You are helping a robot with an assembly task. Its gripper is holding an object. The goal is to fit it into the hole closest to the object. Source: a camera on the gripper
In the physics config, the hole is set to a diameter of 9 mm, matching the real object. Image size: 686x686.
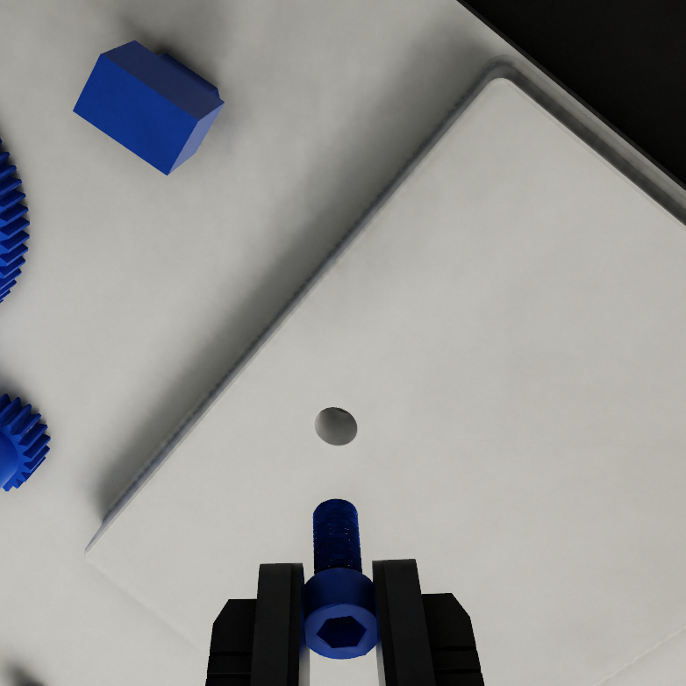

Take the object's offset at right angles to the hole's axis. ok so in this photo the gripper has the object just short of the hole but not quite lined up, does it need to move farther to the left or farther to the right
farther to the left
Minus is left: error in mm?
5.7 mm
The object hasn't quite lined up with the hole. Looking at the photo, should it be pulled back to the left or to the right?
It should be pulled back to the left.
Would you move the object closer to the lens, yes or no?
No
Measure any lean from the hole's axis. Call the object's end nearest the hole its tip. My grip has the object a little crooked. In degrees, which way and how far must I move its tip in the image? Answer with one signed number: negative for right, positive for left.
-14.0°
